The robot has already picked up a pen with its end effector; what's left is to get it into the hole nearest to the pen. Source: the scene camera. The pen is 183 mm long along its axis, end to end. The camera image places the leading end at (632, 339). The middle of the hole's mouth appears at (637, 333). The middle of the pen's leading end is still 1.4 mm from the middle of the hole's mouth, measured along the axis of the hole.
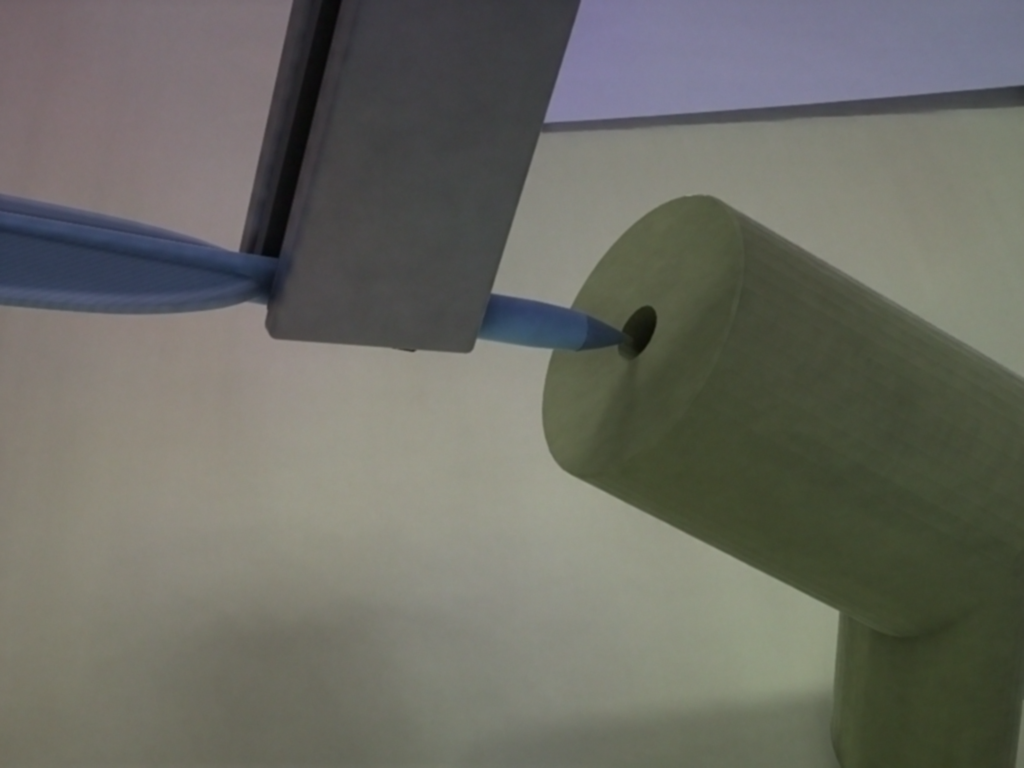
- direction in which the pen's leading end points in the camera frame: [0.88, 0.12, 0.46]
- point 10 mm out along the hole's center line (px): (584, 304)
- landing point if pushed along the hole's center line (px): (640, 343)
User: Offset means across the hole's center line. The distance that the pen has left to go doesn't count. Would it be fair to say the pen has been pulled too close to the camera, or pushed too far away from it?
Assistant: pulled
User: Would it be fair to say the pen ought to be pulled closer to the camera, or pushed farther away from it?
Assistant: pushed
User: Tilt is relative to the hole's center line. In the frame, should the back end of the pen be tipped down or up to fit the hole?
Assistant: up
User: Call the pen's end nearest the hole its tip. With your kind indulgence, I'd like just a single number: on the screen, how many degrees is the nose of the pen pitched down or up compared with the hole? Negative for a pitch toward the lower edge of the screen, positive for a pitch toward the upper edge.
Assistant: +17°
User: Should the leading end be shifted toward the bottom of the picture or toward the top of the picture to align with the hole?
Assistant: up
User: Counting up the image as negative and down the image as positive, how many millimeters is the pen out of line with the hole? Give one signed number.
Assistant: +1.2 mm
